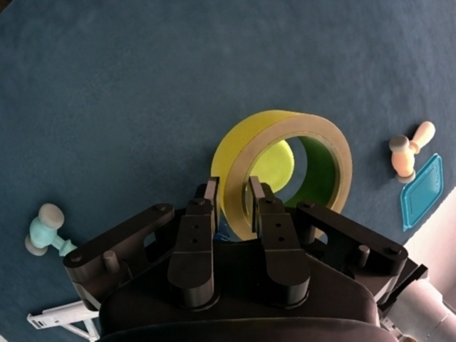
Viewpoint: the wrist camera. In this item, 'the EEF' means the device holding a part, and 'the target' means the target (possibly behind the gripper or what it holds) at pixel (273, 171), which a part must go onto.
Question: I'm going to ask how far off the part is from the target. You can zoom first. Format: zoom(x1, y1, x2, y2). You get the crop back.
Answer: zoom(170, 70, 360, 260)
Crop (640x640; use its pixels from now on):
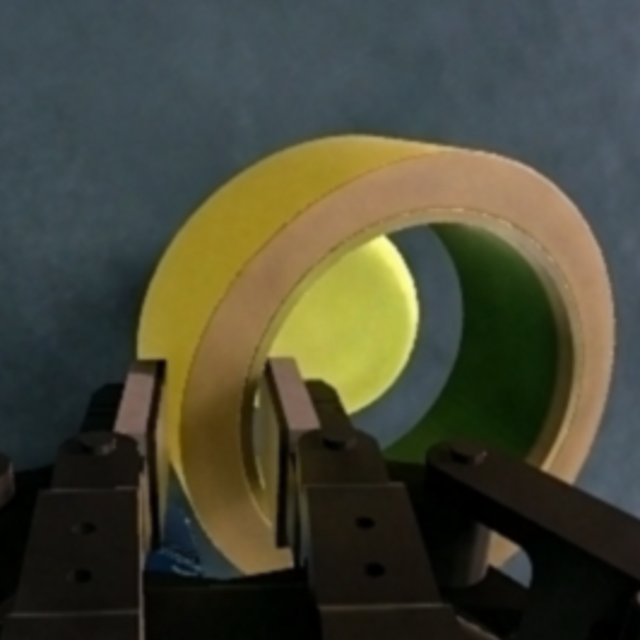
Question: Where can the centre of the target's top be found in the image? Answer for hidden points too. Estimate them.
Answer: x=348, y=342
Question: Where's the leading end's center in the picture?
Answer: x=338, y=335
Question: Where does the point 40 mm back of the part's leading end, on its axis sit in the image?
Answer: x=409, y=388
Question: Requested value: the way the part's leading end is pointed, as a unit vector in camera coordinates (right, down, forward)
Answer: [-0.22, -0.29, 0.93]
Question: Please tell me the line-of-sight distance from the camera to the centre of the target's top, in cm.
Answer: 21.0 cm
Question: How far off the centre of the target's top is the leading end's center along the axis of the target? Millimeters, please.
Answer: 3.5 mm
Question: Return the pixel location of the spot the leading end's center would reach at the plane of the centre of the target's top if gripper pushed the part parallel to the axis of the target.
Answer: x=333, y=331
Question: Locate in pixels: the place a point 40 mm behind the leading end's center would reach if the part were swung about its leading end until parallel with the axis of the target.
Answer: x=402, y=384
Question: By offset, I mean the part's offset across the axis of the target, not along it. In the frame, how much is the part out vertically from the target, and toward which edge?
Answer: 3.2 mm, toward the top edge
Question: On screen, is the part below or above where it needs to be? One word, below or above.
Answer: above
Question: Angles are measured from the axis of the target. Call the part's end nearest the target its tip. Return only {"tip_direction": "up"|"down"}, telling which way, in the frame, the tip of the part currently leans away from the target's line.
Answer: {"tip_direction": "up"}
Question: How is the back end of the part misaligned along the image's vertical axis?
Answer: Tilted down
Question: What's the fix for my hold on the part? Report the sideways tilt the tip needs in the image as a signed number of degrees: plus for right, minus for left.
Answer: 2.6°
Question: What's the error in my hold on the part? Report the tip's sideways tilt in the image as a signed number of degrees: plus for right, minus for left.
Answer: -2.6°
